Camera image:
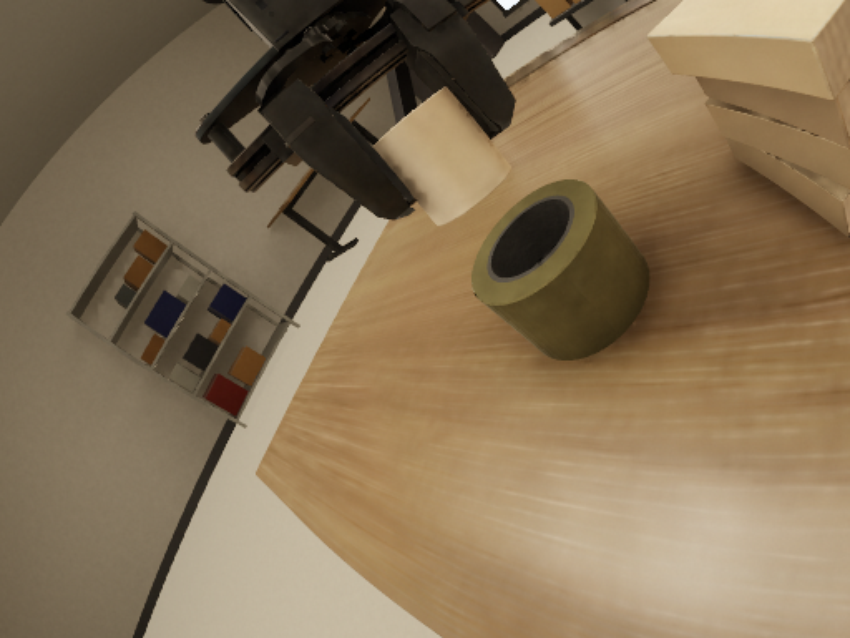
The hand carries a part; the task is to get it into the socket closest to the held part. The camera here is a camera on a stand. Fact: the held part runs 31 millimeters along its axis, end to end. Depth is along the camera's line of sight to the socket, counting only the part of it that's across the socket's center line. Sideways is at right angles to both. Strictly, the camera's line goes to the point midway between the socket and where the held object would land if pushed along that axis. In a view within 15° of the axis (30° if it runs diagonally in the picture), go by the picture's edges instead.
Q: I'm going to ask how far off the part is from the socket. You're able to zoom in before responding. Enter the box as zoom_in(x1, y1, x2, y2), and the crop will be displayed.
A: zoom_in(330, 40, 620, 330)
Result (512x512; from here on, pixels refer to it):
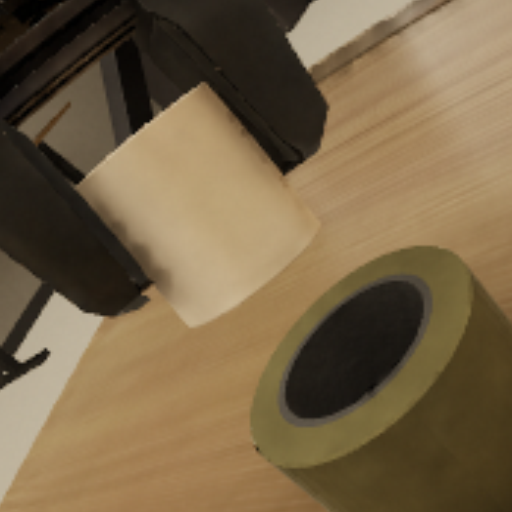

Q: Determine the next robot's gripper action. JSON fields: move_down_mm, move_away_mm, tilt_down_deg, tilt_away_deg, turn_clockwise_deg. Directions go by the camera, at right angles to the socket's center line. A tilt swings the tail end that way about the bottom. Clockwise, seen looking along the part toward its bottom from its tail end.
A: {"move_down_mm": -2.6, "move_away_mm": -1.3, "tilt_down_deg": 8, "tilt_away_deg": -9, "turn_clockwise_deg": 0}
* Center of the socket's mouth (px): [351, 347]
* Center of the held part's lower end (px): [253, 274]
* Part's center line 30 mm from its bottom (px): [140, 141]
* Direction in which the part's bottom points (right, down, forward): [0.64, 0.69, 0.33]
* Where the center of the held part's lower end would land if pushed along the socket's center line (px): [339, 354]
